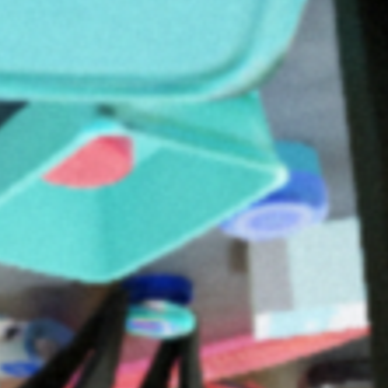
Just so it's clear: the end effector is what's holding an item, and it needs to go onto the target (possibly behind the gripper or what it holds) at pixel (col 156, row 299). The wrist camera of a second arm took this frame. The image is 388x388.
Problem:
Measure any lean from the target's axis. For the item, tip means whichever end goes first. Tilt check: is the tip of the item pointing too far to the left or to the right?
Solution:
right

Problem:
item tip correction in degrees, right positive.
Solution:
-8
